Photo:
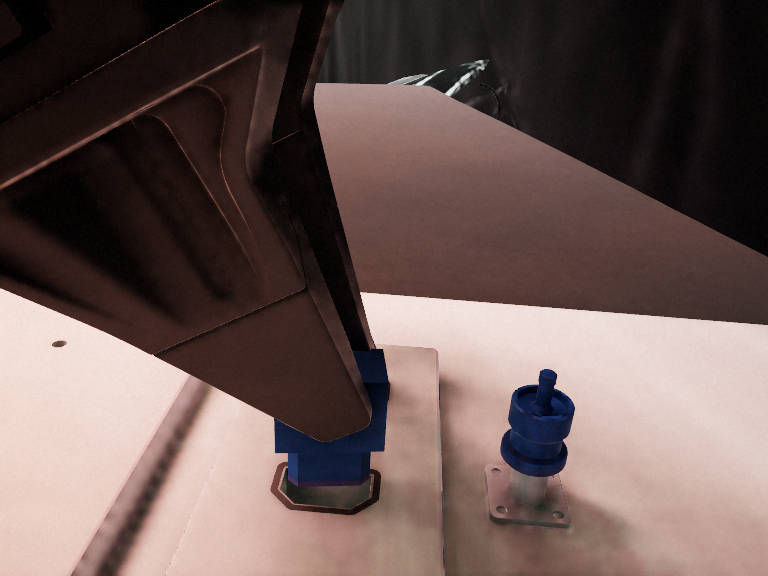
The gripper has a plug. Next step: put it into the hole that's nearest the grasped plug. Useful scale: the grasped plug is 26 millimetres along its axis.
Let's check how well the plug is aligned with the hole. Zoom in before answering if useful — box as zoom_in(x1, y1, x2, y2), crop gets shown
zoom_in(230, 420, 380, 570)
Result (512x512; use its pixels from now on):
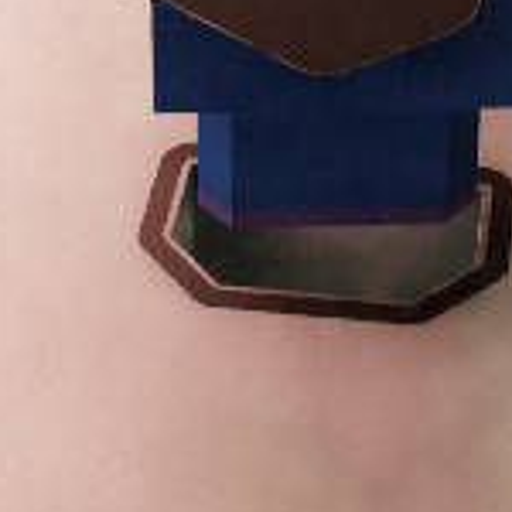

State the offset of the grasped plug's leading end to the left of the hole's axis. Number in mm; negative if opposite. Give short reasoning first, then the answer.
Lower end at x=337, y=179, hole at x=326, y=231
Gap along the axis ≈ 3.7 mm
Pushed straight in, it lands at x=336, y=226
Its miss has a component of 9.2 px right
Scale that way ≈ 16.35 px/mm
Offset = 9.2 / 16.35 = 0.6 mm
Answer: -0.6

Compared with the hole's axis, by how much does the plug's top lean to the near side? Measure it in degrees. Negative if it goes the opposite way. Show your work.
If it were straight, the plug would be seen about 49° from end-on
It's seen about 49° from end-on
Its top leans 49 - 49 = 0°
Answer: 0

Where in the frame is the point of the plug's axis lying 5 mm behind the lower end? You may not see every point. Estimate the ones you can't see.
x=338, y=114

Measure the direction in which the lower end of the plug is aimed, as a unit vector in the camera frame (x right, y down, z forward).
[-0.05, 0.90, 0.43]

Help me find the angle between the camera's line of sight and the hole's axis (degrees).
48°

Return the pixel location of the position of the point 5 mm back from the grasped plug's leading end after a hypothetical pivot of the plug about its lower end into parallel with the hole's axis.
x=339, y=114

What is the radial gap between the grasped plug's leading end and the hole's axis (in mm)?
0.7 mm
